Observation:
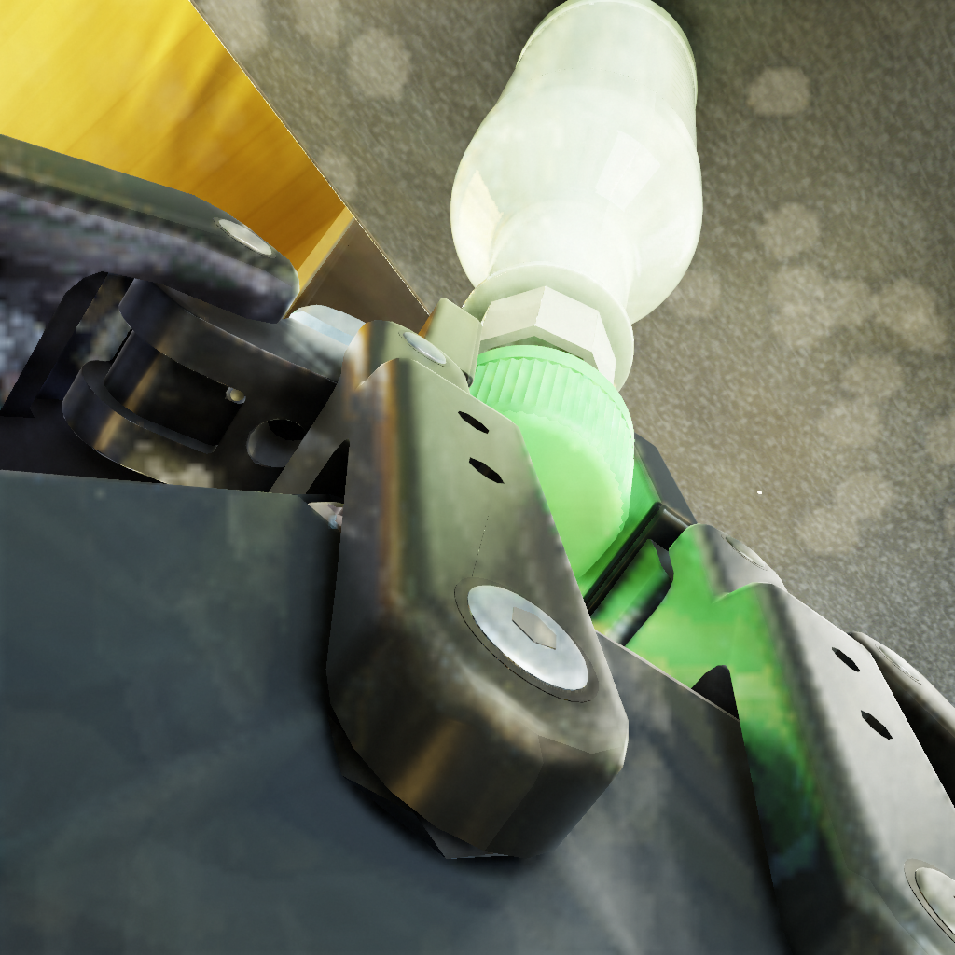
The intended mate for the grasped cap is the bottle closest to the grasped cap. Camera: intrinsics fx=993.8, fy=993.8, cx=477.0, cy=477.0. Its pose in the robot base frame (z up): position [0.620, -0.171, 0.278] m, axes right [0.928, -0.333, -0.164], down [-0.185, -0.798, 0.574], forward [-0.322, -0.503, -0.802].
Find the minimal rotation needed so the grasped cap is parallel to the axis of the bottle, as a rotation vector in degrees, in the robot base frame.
[3, 0, 0]
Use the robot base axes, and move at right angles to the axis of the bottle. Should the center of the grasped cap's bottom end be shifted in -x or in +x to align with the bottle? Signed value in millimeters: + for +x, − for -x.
-1
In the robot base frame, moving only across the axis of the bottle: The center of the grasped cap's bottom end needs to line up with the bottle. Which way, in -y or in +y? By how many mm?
0 mm
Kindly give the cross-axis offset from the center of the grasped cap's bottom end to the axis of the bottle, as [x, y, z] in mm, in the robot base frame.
[-0.9, 0.5, 0.0]
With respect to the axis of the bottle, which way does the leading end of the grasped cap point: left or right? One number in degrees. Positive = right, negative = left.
1
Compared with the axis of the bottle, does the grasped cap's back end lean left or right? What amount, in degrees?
left, 1°
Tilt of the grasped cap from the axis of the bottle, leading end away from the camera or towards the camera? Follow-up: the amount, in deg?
away, 2°
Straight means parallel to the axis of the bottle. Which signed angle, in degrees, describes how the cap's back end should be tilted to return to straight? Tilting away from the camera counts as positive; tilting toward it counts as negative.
+2°
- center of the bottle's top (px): (531, 397)
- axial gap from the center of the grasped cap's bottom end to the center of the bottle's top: 10 mm
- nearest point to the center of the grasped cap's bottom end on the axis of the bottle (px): (522, 436)
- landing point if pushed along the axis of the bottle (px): (539, 398)
